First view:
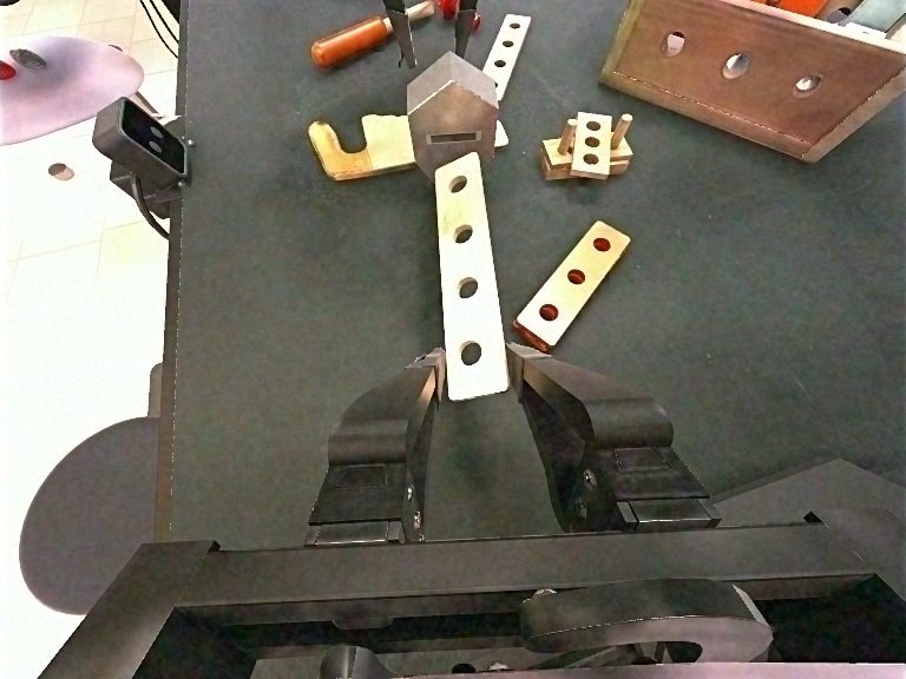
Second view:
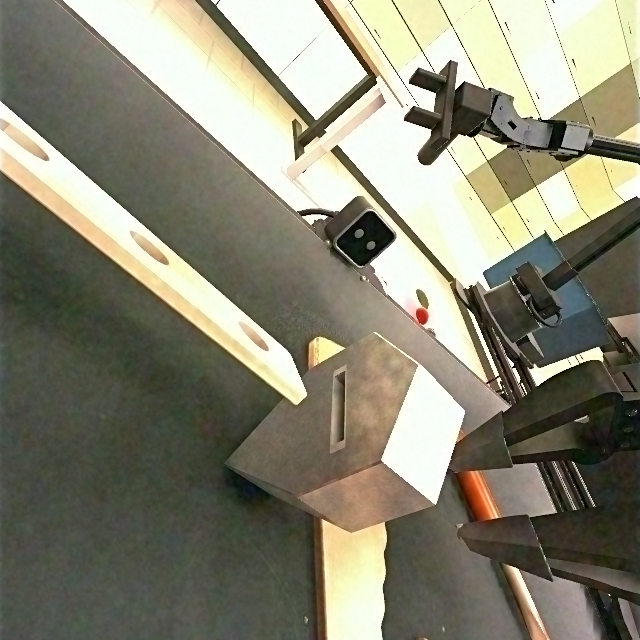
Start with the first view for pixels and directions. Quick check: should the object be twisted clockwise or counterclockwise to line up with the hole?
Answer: clockwise
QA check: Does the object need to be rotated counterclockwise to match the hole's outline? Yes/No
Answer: No
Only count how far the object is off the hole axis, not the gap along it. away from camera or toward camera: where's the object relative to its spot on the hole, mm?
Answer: away from camera, 3.1 mm
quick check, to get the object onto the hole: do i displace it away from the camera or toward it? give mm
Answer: toward the camera, 3.1 mm
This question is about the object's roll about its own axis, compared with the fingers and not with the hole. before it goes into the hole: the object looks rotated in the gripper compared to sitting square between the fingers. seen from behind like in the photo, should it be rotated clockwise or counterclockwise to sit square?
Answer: clockwise
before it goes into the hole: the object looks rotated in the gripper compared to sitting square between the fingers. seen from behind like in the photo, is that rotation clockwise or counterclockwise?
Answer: counterclockwise
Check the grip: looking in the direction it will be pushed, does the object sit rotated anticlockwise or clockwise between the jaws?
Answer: It sits rotated anticlockwise between the jaws.
